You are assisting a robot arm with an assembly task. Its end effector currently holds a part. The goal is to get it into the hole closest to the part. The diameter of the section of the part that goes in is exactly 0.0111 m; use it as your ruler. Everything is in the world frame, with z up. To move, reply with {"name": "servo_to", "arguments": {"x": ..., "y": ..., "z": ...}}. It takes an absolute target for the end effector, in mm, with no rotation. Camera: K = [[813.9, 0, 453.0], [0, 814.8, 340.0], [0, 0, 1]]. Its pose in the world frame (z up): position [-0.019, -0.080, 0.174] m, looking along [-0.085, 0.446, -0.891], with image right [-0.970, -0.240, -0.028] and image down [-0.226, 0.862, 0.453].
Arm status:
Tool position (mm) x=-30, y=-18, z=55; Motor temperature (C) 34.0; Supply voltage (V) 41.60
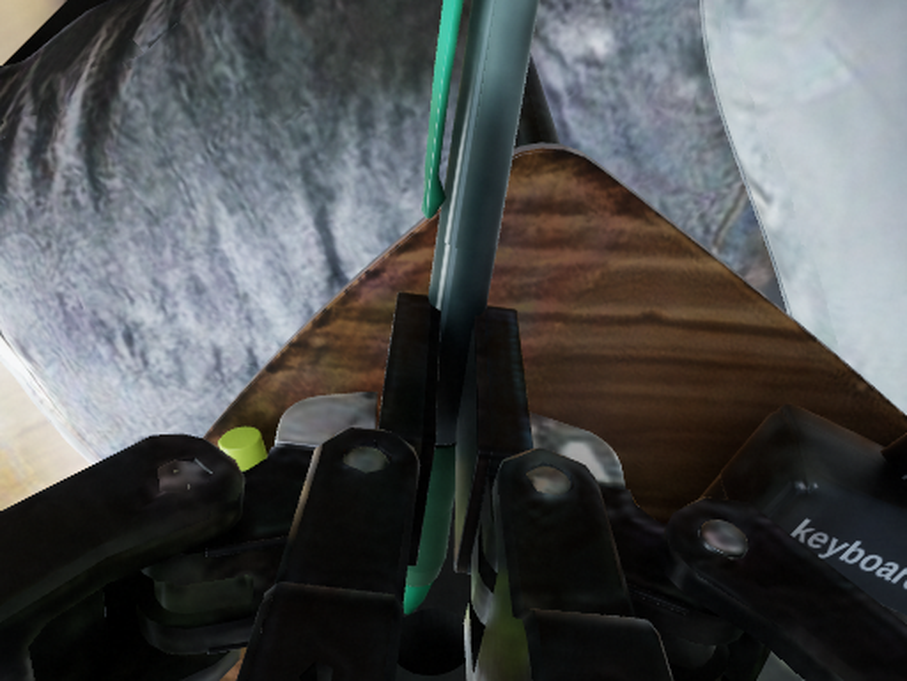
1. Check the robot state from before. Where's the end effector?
x=-30, y=-18, z=55
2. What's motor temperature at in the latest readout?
34.0 C
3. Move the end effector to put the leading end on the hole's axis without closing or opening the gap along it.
{"name": "servo_to", "arguments": {"x": -35, "y": -19, "z": 60}}
